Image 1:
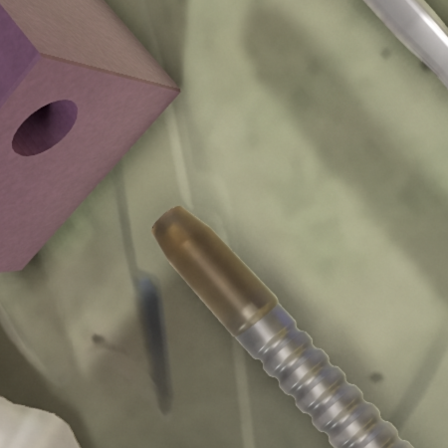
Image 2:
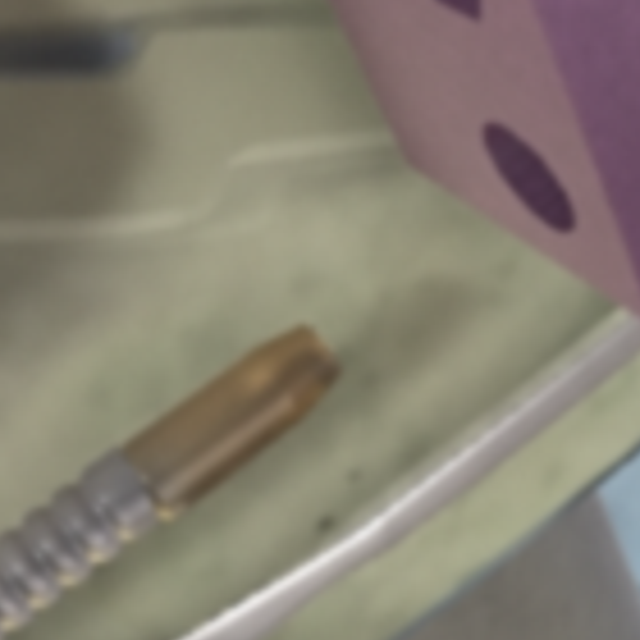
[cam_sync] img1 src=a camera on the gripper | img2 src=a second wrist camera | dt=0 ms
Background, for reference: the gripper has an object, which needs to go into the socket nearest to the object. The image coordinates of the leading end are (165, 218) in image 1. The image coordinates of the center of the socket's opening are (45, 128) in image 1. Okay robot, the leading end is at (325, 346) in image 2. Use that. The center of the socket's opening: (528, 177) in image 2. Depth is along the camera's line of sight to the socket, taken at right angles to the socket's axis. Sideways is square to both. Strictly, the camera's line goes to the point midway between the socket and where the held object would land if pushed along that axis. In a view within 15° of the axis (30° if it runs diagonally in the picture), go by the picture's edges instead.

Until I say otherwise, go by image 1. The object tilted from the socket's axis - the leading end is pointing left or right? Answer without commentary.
left
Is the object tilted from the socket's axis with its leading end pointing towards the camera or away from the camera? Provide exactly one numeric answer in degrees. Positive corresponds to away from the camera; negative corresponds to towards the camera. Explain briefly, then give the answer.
If it were straight, the object would be seen about 71° from end-on
It's seen about 73° from end-on
Its back end leans 73 - 71 = 2° away from the camera, so its leading end points towards the camera
Final answer: -2
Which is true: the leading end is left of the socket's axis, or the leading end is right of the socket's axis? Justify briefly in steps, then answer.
Leading end at (165, 218), socket at (45, 128)
Gap along the axis ≈ 22.3 mm
Pushed straight in, it lands at (79, 110)
Its miss has a component of 37.8 px right
Scale that way ≈ 6.55 px/mm
Offset = 37.8 / 6.55 = 5.8 mm
Final answer: right
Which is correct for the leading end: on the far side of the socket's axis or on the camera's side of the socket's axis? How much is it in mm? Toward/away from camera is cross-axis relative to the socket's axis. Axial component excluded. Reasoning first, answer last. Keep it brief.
Image 1: leading end at (165, 218), socket at (45, 128)
Image 2: leading end at (325, 346), socket at (528, 177)
Let g be the gap along the axis, d the offset away from image 1's camera, and s the offset to the right in image 1
s ≈ 5.8 mm
In image 1 it looks 20.5 mm out along the axis: 0.88 g + 0.48 d - 0.01 s = 20.5
In image 2 it looks 0.4 mm across the axis (down is positive): -0.92 d + 0.39 s = 0.4
Solving: g = 22.3 mm, d = 2.0 mm
Final answer: 2.0 mm to the far side
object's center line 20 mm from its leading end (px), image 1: (257, 319)
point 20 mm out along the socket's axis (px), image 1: (121, 227)
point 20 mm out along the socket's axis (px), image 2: (353, 318)
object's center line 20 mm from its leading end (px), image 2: (145, 486)
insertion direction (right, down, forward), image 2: [0.77, -0.57, 0.28]
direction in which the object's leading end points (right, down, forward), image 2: [0.78, -0.59, 0.22]
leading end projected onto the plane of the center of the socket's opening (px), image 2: (514, 194)
